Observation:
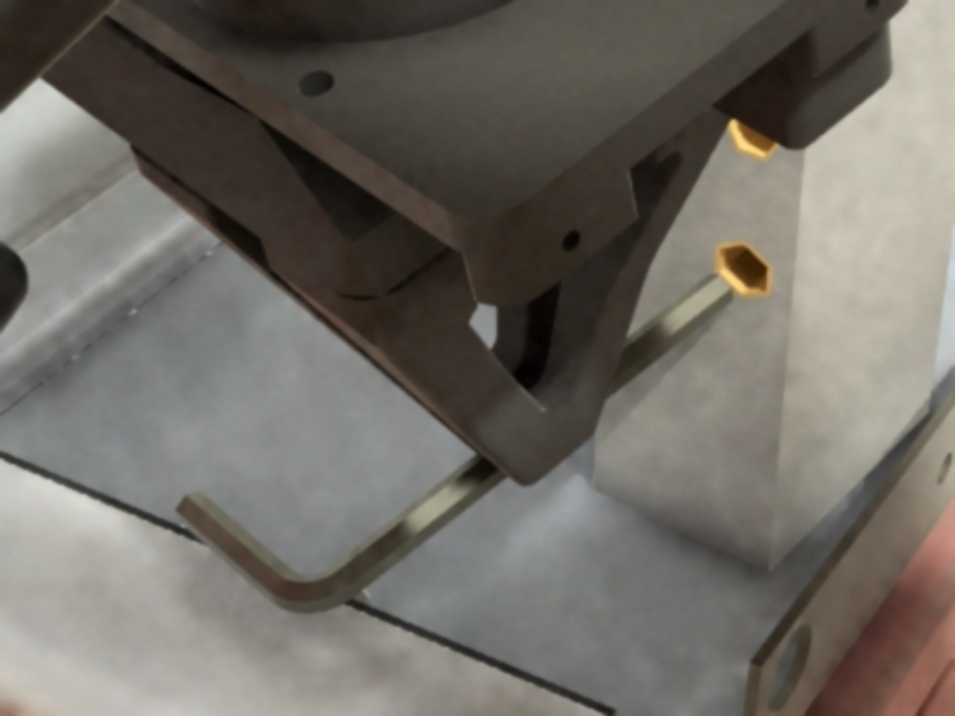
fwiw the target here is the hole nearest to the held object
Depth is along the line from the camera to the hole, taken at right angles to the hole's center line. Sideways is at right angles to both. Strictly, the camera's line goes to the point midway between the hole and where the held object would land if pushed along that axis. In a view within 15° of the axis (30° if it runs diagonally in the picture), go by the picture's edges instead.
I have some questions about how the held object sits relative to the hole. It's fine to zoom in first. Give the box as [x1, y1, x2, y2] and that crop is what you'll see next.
[590, 160, 840, 410]
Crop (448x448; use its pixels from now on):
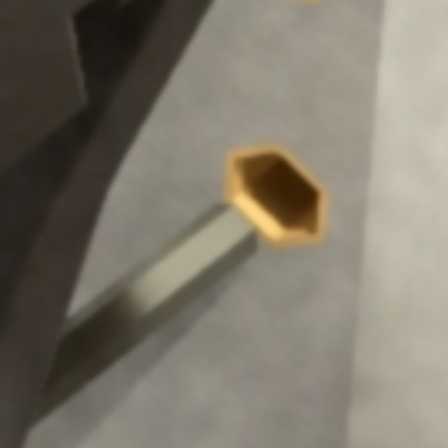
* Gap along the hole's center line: 0.7 mm
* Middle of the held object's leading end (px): (237, 227)

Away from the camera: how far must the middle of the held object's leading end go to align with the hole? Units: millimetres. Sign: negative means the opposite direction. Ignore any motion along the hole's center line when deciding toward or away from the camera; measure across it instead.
-5.1

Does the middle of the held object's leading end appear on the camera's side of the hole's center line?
No
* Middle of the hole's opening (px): (275, 196)

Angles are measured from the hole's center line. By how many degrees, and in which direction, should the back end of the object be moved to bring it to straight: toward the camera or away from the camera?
16.7°, toward the camera

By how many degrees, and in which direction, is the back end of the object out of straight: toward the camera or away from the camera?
16.7°, away from the camera
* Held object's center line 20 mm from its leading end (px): (66, 356)
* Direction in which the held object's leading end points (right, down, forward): [0.75, -0.55, 0.38]
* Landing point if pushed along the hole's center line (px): (242, 223)
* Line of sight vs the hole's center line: 44.6°
